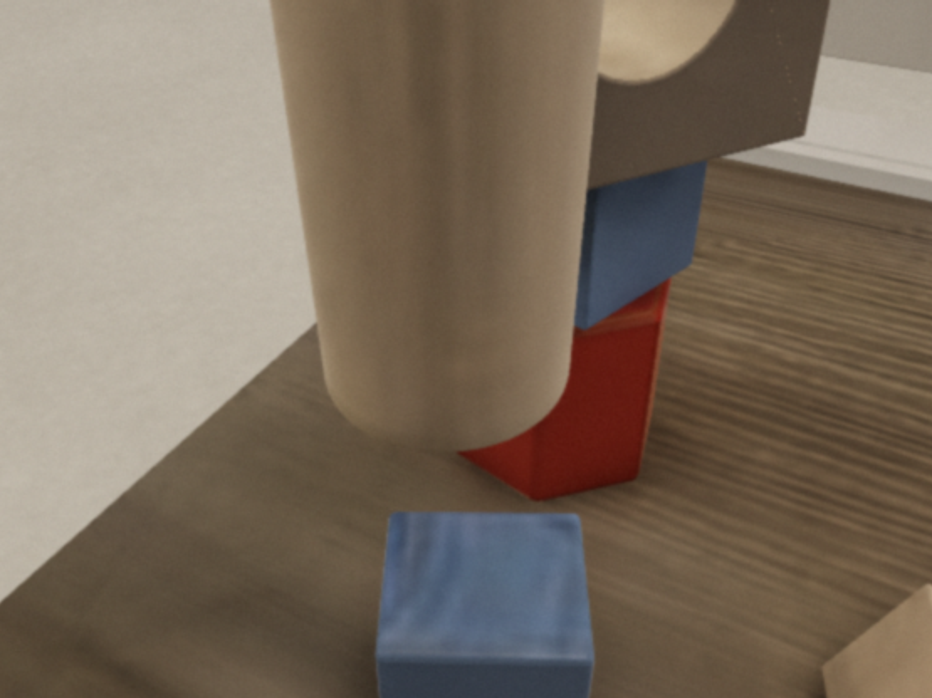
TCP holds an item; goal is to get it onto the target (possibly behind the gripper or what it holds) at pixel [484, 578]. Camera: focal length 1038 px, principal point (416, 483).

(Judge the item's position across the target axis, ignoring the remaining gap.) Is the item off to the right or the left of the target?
It's off to the left.
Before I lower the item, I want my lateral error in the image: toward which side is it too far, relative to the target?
The left.
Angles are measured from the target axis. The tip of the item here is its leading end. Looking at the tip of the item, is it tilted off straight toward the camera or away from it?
Away
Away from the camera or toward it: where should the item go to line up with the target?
Toward it
